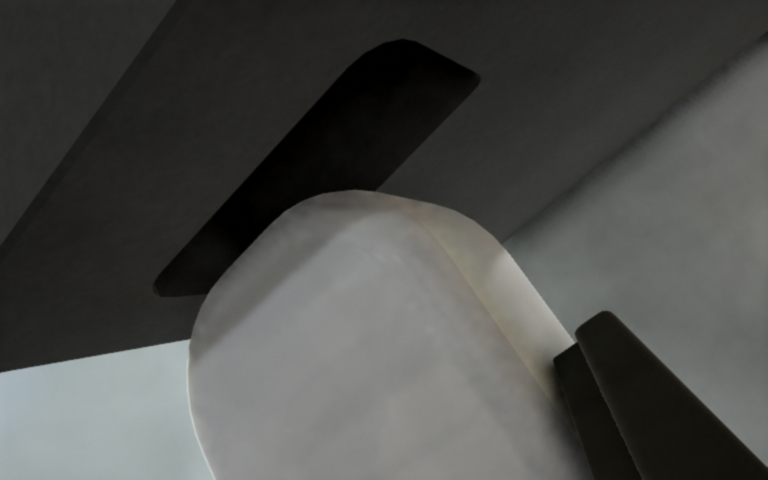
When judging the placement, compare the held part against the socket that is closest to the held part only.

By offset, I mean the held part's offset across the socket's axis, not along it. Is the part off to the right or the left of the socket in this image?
The left

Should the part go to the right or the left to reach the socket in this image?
The right

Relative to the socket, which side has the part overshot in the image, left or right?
Left

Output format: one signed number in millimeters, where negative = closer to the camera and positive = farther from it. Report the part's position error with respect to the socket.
4.7

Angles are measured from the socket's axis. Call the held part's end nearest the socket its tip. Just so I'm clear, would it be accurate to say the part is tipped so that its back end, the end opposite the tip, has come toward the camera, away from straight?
Yes

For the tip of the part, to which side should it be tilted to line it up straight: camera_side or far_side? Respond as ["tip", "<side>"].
["tip", "camera_side"]
